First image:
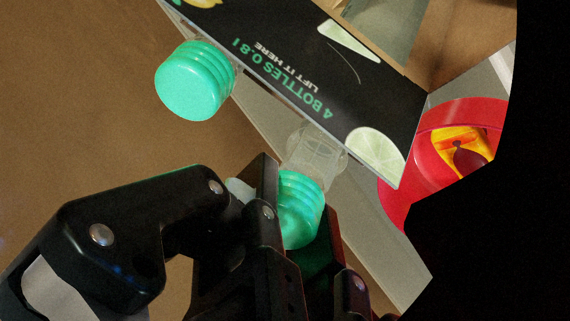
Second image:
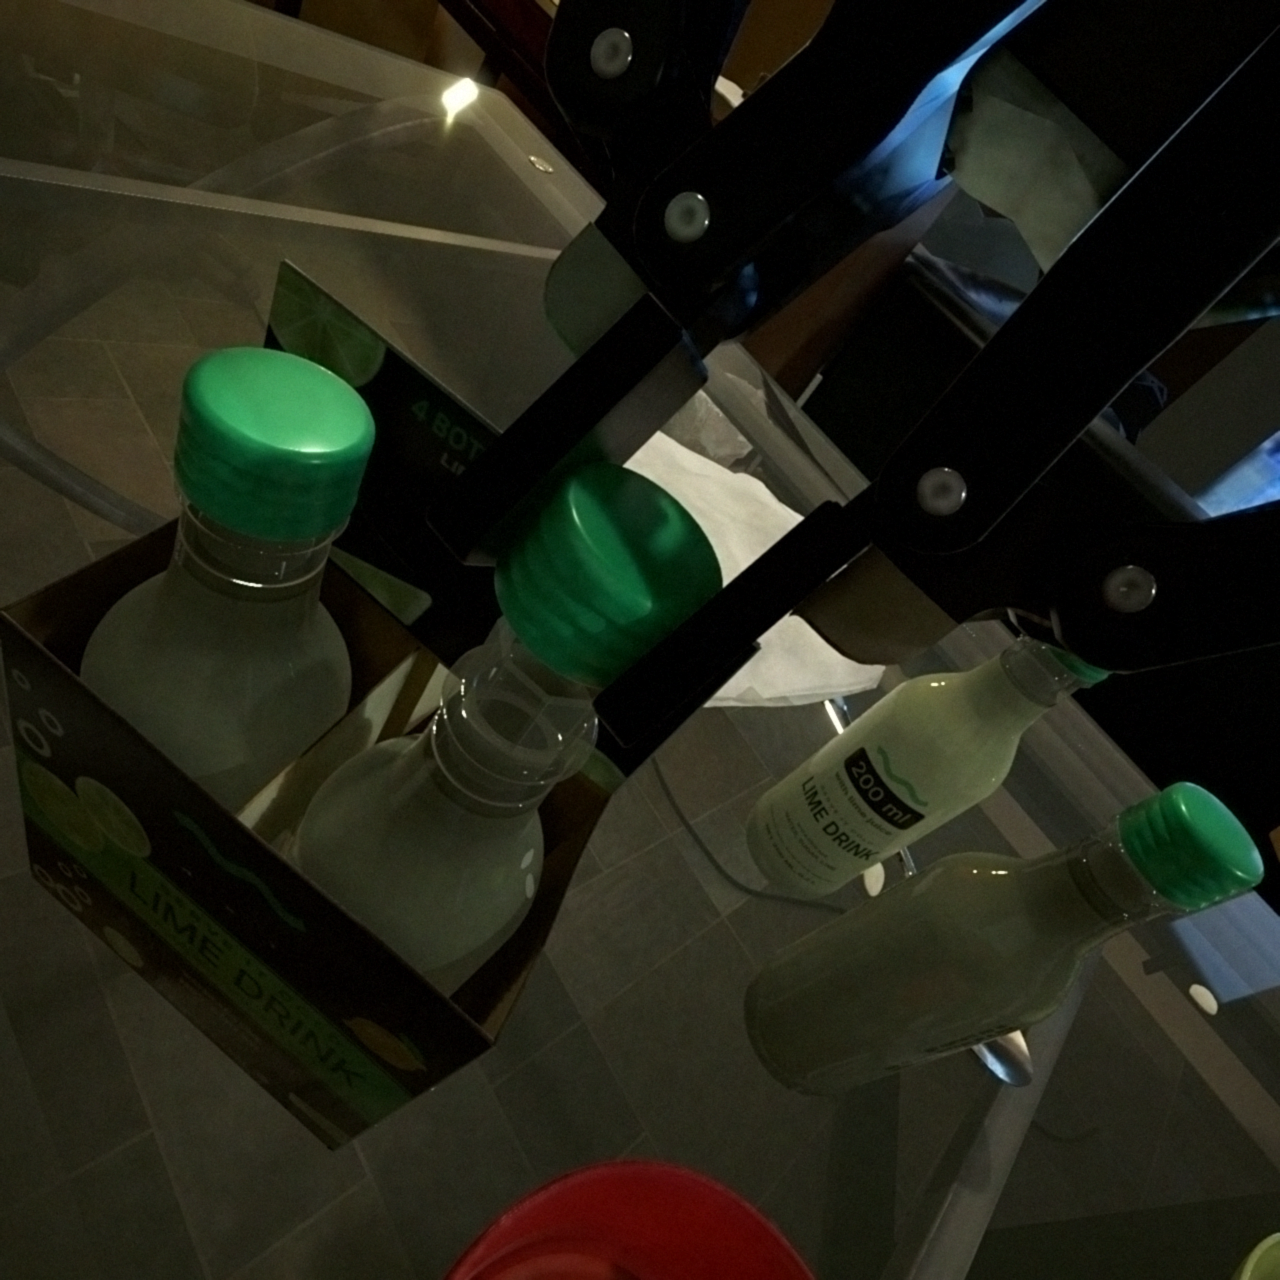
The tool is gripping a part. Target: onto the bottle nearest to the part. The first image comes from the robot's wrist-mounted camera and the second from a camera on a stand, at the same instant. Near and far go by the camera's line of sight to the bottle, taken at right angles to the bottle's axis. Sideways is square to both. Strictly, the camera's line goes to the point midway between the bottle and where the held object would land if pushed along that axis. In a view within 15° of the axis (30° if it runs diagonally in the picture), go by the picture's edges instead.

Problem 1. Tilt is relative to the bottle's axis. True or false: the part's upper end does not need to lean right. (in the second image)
true
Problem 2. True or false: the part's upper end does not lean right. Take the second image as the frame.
false
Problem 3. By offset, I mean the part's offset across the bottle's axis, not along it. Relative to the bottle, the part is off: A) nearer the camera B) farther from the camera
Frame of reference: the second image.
A
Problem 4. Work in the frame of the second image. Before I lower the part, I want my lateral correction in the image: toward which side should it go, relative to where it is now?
The right.
